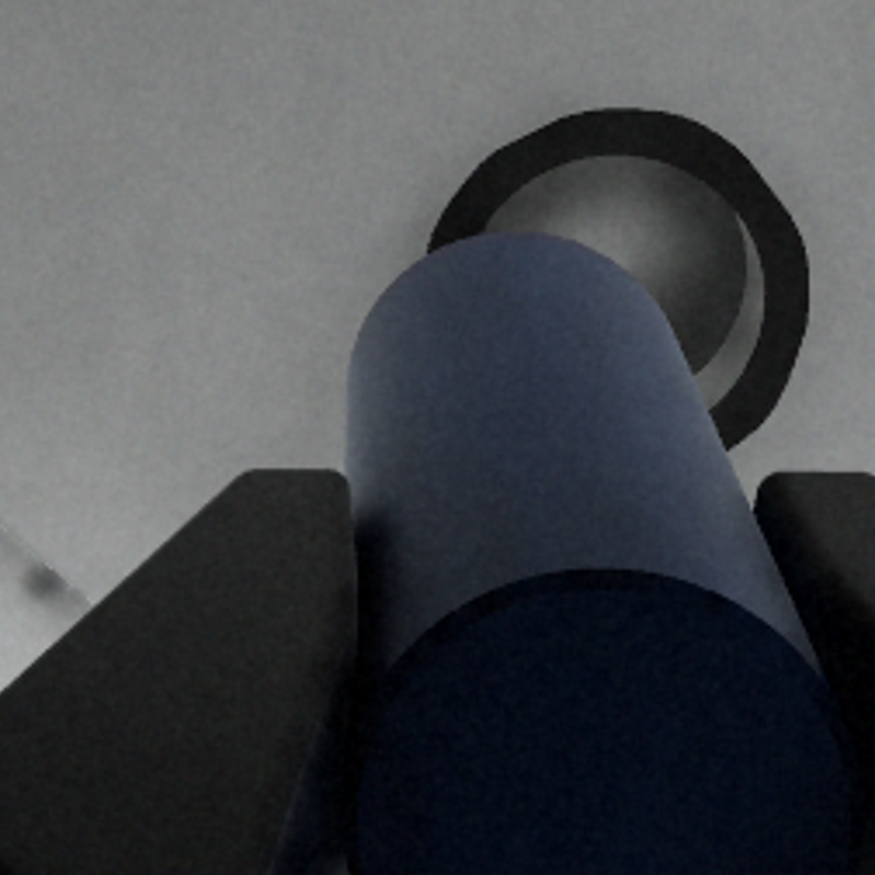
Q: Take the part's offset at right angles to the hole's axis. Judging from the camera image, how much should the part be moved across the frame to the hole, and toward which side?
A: 7.4 mm toward the right

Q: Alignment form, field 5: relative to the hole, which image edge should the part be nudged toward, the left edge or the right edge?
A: Right edge

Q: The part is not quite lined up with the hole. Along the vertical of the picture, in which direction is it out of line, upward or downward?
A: Upward

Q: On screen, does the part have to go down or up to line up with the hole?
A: Down
